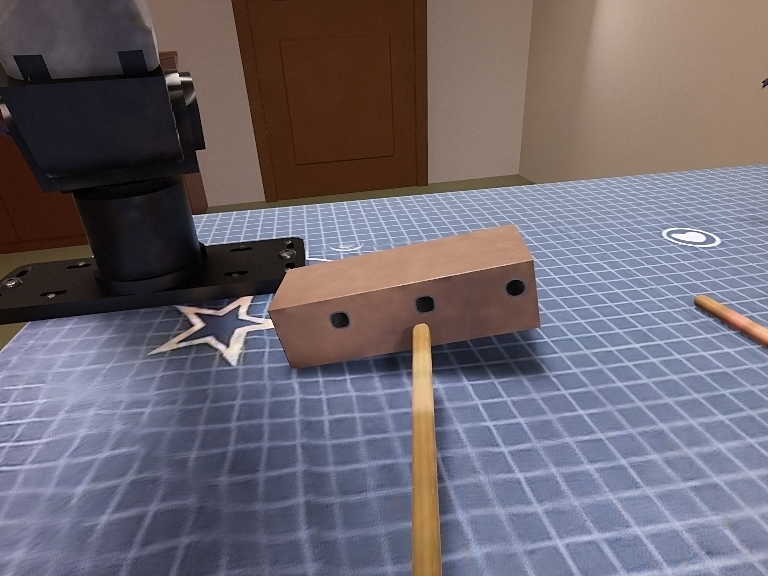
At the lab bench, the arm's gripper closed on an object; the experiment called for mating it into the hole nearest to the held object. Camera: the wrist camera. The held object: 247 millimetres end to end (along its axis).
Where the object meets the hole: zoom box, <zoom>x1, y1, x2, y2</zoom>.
<zoom>360, 270, 460, 370</zoom>
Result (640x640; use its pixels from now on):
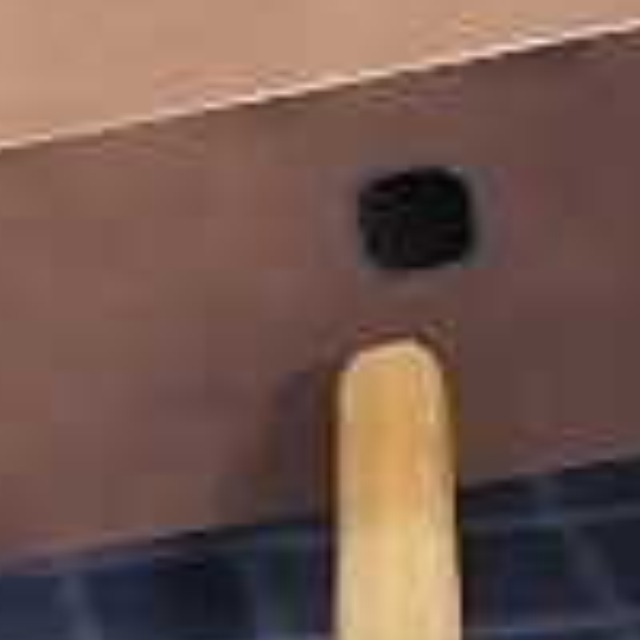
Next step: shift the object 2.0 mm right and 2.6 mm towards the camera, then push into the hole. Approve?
Yes. It's already straight, so go ahead.
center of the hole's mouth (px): (416, 220)
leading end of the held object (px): (393, 375)
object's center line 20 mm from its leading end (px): (397, 550)
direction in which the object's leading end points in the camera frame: [0.06, -0.45, 0.89]
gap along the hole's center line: 15.7 mm
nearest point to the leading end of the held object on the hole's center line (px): (422, 340)
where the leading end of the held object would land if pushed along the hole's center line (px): (389, 254)
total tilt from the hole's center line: 1°
